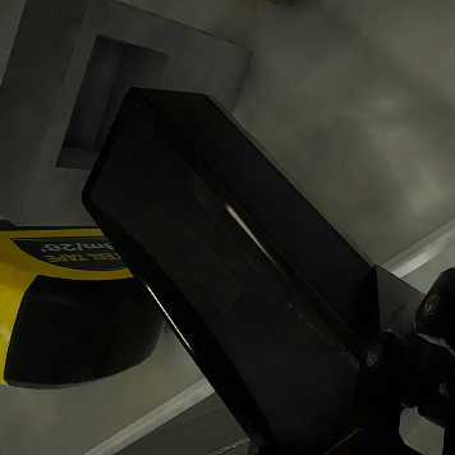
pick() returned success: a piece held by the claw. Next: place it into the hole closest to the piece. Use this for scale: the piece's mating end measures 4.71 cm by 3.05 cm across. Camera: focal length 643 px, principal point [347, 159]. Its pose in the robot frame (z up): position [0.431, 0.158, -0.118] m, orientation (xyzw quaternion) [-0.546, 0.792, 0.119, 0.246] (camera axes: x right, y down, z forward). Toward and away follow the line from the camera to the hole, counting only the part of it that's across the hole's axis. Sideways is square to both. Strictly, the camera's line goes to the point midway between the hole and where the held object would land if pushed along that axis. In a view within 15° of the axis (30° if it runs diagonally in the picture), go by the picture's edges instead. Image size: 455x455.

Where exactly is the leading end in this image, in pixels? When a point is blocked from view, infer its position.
[143, 142]
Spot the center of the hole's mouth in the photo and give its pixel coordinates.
[114, 108]
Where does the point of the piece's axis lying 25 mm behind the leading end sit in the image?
[182, 190]
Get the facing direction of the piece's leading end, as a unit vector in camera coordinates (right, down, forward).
[-0.65, -0.61, 0.45]
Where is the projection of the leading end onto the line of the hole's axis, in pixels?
[154, 130]
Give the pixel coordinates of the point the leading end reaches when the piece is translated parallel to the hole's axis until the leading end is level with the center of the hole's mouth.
[103, 119]
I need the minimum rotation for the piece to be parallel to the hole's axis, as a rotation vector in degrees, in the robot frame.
[0, 0, 16]
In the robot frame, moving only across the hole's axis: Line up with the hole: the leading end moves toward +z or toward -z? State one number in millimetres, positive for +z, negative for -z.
-3.0
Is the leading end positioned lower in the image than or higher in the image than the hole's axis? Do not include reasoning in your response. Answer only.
lower
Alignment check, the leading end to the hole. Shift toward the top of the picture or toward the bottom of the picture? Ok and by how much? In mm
up, 5.4 mm
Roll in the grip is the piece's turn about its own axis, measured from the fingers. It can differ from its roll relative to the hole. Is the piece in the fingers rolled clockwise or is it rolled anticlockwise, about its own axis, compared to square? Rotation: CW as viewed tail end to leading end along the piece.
anticlockwise
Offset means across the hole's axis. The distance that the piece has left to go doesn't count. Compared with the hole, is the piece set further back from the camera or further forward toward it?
Further forward
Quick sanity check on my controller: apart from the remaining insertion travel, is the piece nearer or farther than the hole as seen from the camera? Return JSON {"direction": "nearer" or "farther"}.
{"direction": "nearer"}
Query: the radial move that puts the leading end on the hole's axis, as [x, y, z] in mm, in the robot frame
[3.4, -3.2, -3.0]
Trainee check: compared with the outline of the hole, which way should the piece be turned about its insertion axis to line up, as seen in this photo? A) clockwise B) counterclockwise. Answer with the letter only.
A
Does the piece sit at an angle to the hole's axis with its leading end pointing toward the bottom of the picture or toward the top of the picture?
up
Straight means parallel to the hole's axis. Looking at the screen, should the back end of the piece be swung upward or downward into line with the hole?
upward
